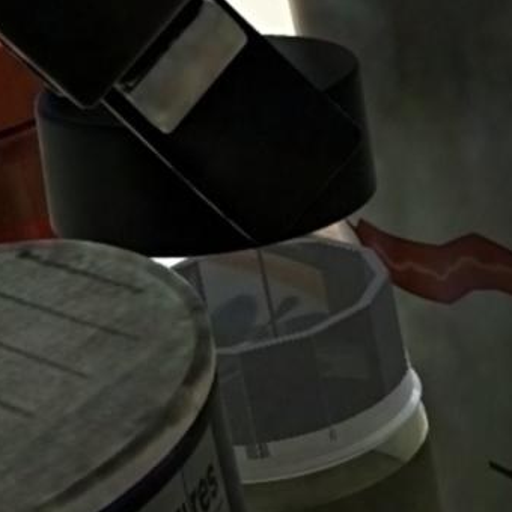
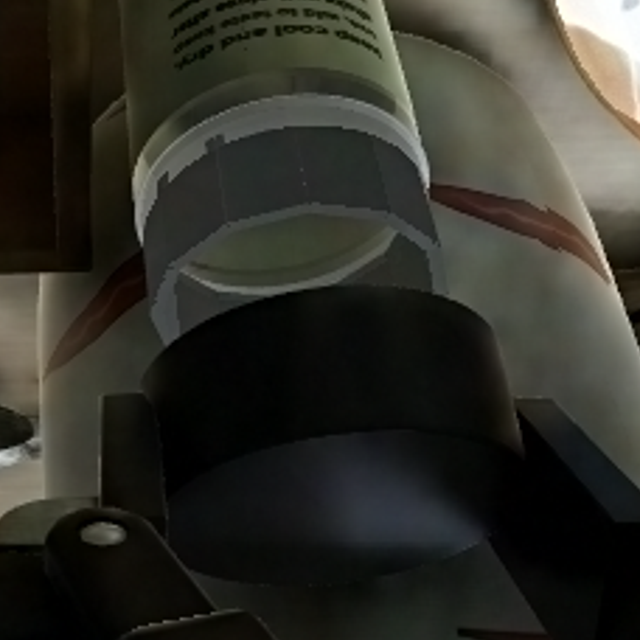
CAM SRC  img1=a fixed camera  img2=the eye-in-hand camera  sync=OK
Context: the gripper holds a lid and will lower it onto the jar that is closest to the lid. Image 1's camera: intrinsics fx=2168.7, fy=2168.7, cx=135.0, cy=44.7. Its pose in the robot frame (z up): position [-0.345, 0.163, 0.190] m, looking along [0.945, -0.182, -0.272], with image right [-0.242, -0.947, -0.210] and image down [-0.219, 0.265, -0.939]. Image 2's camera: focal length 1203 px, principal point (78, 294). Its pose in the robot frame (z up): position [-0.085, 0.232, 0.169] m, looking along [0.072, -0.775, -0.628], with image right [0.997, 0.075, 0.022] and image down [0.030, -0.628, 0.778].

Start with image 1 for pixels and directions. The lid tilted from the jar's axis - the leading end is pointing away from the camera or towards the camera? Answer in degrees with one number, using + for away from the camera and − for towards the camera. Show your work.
Leading end at (213, 201)
10 mm back along its center line: (204, 139)
If it were straight, that would be at (200, 140)
The difference has a component of 0.7 px away from the camera
At about 2.1 px/mm, that's 0.7 / 2.1 = 0.3 mm
Its rear end leans asin(0.3 / 10) = 2° that way, so its leading end points towards the camera
Final answer: -2

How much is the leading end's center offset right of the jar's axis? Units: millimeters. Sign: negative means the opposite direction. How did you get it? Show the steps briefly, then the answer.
Leading end at (213, 201), jar at (247, 291)
Gap along the axis ≈ 16.1 mm
Pushed straight on, it lands at (234, 297)
Its miss has a component of 14.5 px left
Scale that way ≈ 6.45 px/mm
Offset = 14.5 / 6.45 = 2.2 mm
Final answer: -2.2

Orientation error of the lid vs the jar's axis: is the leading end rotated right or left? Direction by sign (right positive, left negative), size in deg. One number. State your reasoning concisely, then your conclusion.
Leading end at (213, 201)
10 mm back along its center line: (204, 139)
If it were straight, that would be at (200, 140)
The difference has a component of 4.4 px right
At about 6.6 px/mm, that's 4.4 / 6.6 = 0.7 mm
Its rear end leans asin(0.7 / 10) = 4° that way, so its leading end points left
Final answer: -4

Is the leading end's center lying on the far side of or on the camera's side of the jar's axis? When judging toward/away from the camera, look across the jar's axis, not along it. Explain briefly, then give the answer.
Image 1: leading end at (213, 201), jar at (247, 291)
Image 2: leading end at (314, 385), jar at (299, 305)
Let g be the gap along the axis, d the offset away from image 1's camera, and s the offset to the right in image 1
s ≈ -2.3 mm
In image 1 it looks 14.4 mm out along the axis: 0.92 g + 0.39 d = 14.4
In image 2 it looks 0.1 mm across the axis (right is positive): 0.86 d - 0.51 s = 0.1
Solving: g = 16.2 mm, d = -1.2 mm
Final answer: camera's side

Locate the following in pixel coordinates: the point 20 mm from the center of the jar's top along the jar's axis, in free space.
(222, 172)

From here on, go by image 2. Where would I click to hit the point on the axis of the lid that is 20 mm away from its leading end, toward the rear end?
(337, 519)

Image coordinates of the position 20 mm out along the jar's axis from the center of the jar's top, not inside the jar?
(319, 419)

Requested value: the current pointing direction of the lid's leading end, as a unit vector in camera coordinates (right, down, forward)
[-0.03, -0.82, 0.57]

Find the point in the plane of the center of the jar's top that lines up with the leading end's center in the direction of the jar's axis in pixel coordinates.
(298, 295)

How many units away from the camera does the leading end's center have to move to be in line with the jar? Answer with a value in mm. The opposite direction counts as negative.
2.5

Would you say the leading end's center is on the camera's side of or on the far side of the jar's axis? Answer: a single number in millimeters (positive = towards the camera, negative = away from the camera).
2.5
